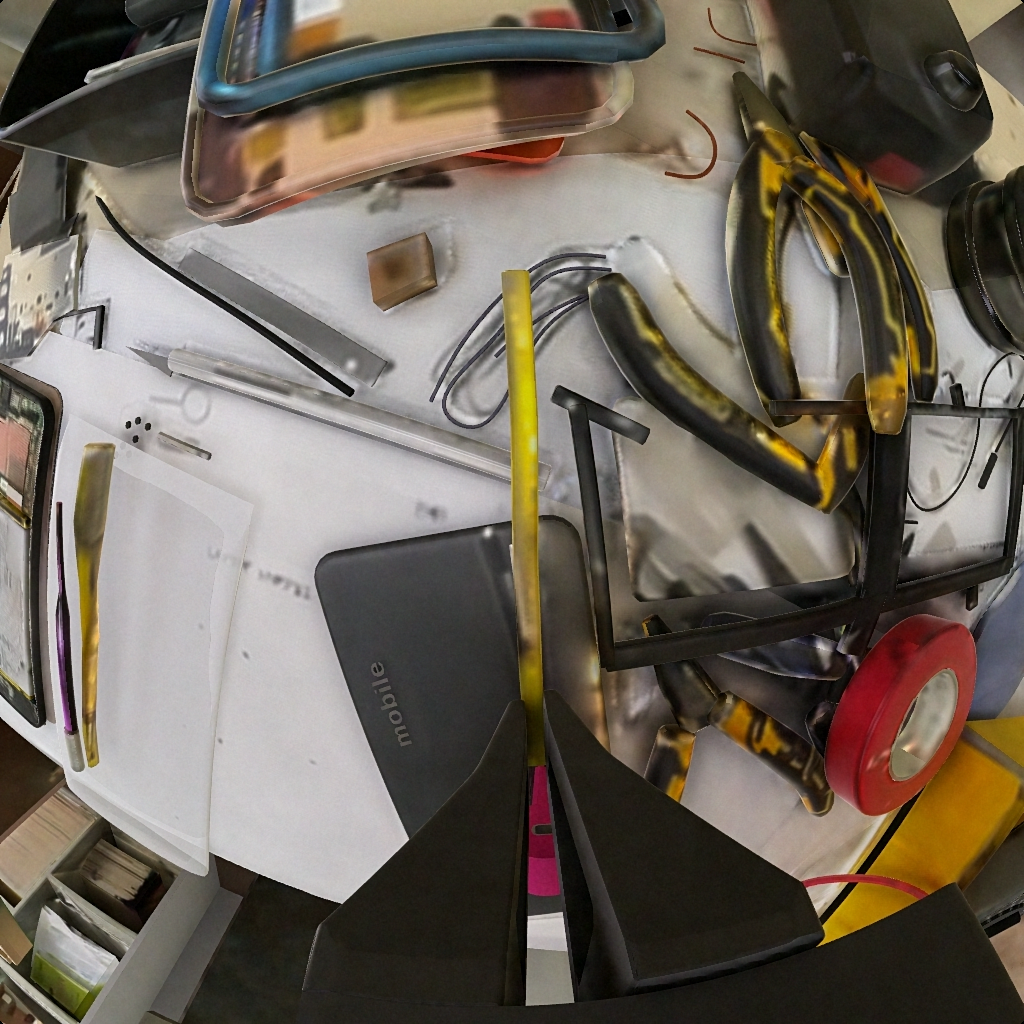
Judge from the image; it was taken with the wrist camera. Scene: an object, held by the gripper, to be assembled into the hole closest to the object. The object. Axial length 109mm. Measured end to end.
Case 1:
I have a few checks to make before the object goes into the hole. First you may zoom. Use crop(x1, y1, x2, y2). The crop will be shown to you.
crop(460, 650, 660, 850)
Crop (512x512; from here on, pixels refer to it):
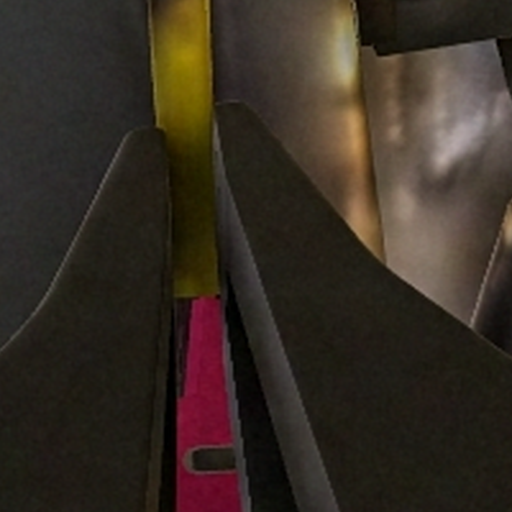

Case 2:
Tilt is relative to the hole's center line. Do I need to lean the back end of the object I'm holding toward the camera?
No.

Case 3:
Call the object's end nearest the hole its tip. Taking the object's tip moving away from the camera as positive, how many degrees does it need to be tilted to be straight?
-6°

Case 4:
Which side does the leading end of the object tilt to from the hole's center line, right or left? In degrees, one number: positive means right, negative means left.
-1

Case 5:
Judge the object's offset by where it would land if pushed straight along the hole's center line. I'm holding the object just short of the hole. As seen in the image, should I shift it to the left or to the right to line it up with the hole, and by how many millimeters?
To the right, 2 mm

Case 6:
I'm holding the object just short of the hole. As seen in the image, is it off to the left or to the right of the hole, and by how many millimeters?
To the left, 2 mm
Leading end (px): [195, 291]
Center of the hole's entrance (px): [220, 458]
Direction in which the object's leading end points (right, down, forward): [0.05, 0.96, 0.27]
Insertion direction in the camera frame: [0.07, 0.98, 0.17]
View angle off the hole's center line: 44°
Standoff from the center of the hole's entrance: 2.4 cm
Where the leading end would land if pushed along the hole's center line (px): [205, 456]
